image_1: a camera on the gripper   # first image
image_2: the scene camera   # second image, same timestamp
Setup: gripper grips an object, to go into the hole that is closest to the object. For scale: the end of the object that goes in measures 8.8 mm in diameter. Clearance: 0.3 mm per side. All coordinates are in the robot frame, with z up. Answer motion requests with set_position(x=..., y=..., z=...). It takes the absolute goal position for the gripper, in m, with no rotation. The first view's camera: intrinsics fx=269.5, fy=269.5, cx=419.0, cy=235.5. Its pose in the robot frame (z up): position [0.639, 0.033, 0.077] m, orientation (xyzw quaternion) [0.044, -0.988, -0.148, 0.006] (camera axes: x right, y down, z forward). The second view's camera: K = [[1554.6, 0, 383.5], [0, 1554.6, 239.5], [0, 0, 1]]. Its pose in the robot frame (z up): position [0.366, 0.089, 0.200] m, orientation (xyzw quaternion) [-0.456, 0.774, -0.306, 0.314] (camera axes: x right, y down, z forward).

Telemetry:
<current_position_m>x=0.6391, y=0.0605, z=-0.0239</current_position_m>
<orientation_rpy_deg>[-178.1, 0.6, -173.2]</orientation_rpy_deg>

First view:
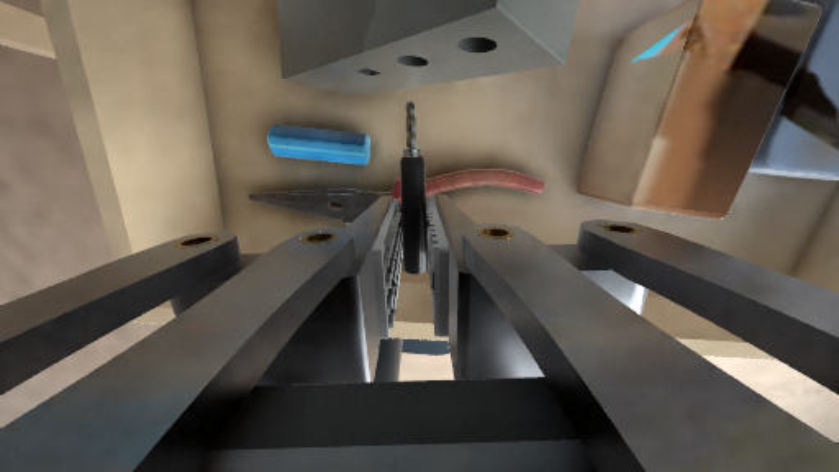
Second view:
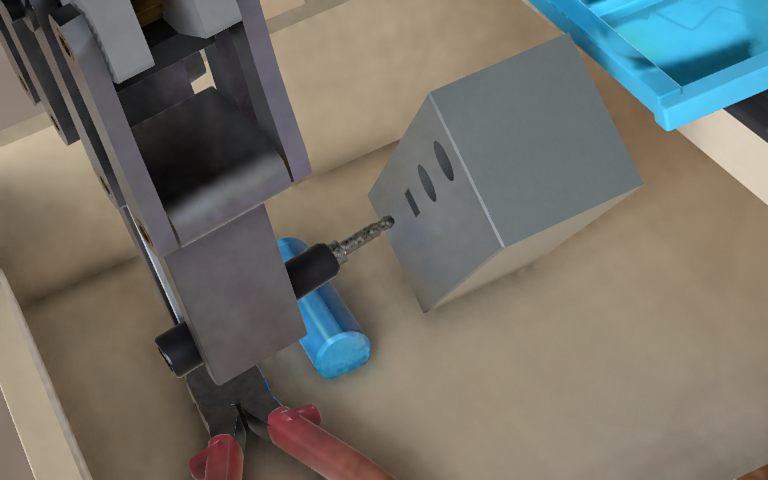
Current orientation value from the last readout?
[-178.1, 0.6, -173.2]
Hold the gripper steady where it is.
set_position(x=0.6391, y=0.0605, z=-0.0239)
